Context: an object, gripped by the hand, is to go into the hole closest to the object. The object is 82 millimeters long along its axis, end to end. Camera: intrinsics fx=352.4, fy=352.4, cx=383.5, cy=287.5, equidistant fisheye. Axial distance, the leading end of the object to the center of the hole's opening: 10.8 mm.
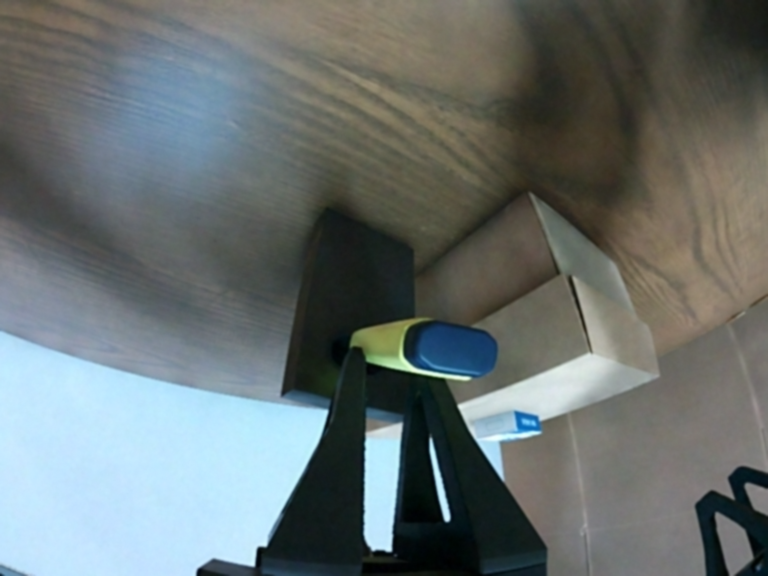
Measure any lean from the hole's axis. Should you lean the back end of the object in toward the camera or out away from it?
away

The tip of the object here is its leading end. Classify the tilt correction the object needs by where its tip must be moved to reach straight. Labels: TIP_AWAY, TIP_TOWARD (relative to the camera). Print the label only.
TIP_TOWARD
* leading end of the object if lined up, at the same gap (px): (370, 347)
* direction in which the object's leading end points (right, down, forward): [-0.23, 0.15, 0.96]
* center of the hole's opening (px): (357, 355)

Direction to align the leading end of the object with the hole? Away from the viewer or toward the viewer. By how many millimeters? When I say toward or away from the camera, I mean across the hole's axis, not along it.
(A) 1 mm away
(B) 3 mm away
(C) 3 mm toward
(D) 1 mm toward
C

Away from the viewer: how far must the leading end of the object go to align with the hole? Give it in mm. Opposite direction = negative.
-3
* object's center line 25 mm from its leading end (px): (391, 347)
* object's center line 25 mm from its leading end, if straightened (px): (413, 324)
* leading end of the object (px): (377, 347)

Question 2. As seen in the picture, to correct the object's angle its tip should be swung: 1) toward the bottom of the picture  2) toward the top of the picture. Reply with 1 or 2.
1
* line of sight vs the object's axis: 12 degrees
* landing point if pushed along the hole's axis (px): (364, 355)
